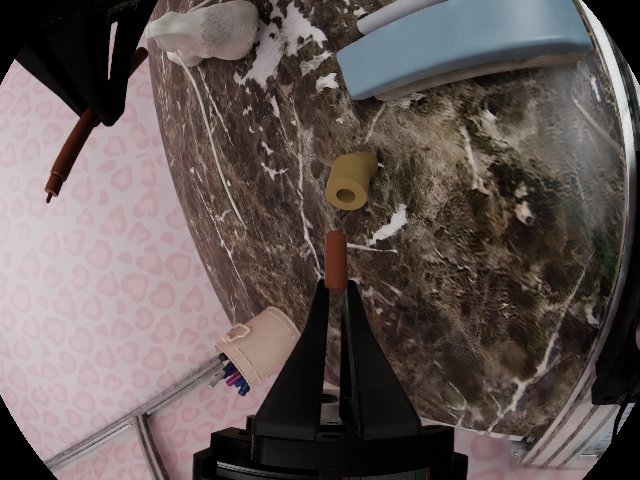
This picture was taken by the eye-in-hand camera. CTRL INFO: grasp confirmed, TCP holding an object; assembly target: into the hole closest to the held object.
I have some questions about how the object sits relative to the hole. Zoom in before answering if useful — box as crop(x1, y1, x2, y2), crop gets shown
crop(230, 160, 400, 330)
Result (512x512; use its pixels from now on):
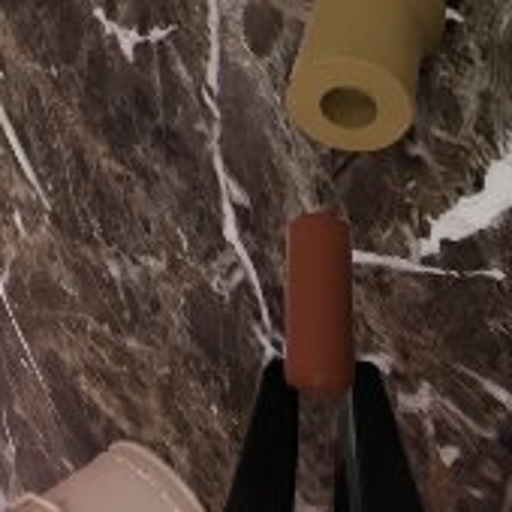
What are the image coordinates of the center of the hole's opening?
(348, 108)
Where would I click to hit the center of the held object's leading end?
(318, 224)
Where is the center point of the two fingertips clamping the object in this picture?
(318, 384)
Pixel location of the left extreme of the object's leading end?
(286, 223)
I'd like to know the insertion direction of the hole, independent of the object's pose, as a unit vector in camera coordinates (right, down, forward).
[0.22, -0.81, 0.55]
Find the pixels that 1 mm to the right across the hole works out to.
4.6
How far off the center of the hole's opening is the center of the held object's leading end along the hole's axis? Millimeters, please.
35 mm
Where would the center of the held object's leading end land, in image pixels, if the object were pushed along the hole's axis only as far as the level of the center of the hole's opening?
(348, 94)
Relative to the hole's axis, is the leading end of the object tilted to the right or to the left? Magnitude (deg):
12 deg left
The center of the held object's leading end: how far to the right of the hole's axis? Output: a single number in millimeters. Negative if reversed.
-1
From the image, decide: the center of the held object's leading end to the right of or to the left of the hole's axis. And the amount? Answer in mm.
1 mm left
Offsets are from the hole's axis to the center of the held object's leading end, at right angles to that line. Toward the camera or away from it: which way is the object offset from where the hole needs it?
Toward
